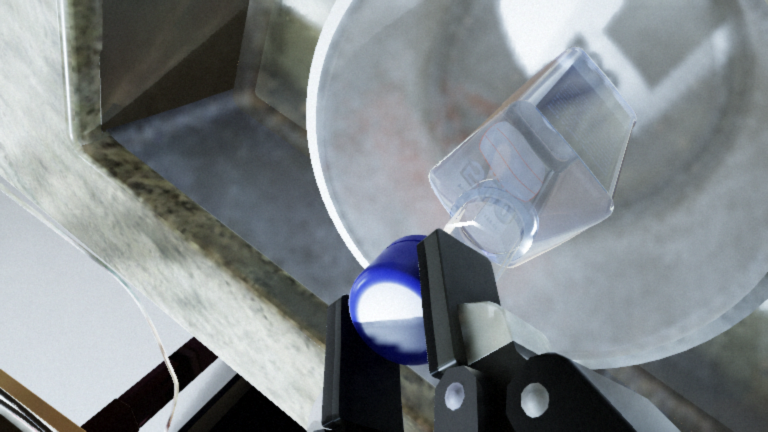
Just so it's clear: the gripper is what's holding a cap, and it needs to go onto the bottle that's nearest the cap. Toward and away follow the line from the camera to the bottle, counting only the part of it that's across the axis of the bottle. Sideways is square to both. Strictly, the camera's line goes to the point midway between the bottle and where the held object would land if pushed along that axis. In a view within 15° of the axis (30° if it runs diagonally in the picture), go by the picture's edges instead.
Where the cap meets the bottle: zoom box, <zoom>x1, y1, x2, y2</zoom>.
<zoom>330, 190, 540, 400</zoom>
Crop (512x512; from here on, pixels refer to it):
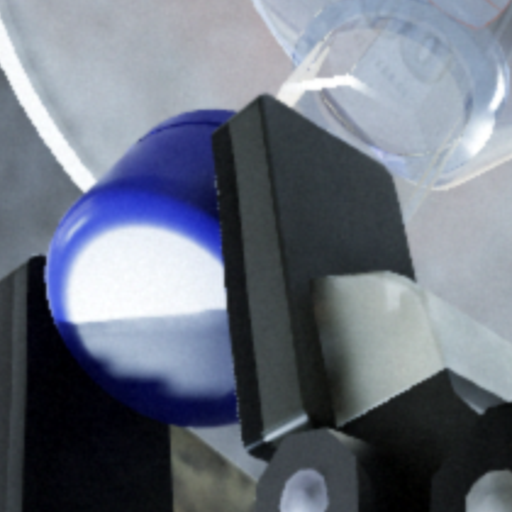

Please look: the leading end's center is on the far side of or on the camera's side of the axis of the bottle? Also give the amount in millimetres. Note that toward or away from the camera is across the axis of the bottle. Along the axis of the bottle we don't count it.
0 mm

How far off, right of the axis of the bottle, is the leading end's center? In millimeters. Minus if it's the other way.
-7

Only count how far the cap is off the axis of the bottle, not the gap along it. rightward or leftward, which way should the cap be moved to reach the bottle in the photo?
rightward

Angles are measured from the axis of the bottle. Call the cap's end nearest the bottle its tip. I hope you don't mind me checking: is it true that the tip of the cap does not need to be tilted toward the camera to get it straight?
No

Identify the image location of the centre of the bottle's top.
(344, 156)

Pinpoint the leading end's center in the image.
(231, 227)

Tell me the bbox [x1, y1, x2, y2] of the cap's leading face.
[117, 109, 356, 339]

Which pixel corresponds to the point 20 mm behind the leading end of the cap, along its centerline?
(166, 309)

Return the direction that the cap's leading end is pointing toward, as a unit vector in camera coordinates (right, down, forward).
[0.43, -0.33, 0.84]

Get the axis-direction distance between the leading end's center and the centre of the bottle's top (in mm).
25 mm

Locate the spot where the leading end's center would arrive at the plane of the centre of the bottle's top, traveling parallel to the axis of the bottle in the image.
(305, 127)

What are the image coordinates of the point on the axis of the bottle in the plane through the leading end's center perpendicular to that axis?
(274, 261)
